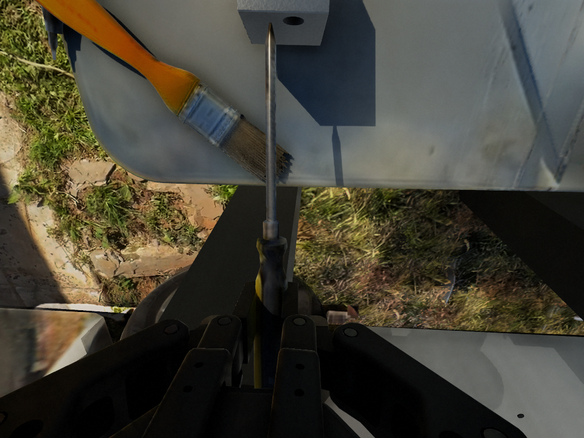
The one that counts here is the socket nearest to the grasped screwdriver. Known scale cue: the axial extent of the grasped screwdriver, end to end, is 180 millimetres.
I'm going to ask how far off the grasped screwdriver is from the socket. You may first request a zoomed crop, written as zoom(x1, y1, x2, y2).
zoom(230, 0, 360, 130)
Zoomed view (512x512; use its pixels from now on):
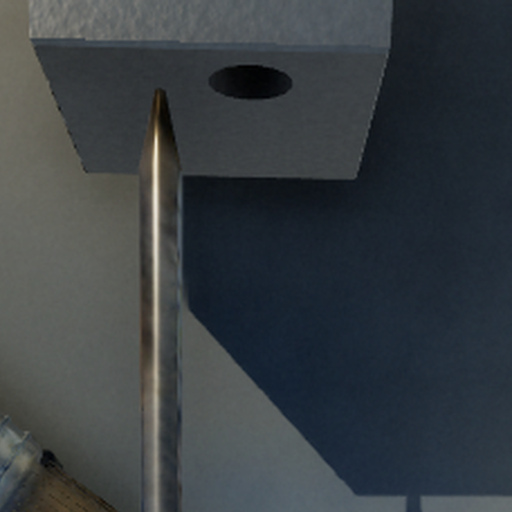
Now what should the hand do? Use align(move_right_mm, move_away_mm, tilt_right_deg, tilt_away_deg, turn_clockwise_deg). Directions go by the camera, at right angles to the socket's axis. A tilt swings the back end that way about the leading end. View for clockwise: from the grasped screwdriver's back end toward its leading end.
align(9.6, 2.8, 0, 1, 0)
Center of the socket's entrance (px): [250, 83]
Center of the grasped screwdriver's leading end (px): [160, 90]
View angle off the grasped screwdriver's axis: 69°
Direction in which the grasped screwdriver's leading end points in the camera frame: [0.02, -0.98, -0.21]
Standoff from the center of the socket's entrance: 2.1 mm
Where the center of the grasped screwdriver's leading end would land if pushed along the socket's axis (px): [160, 68]
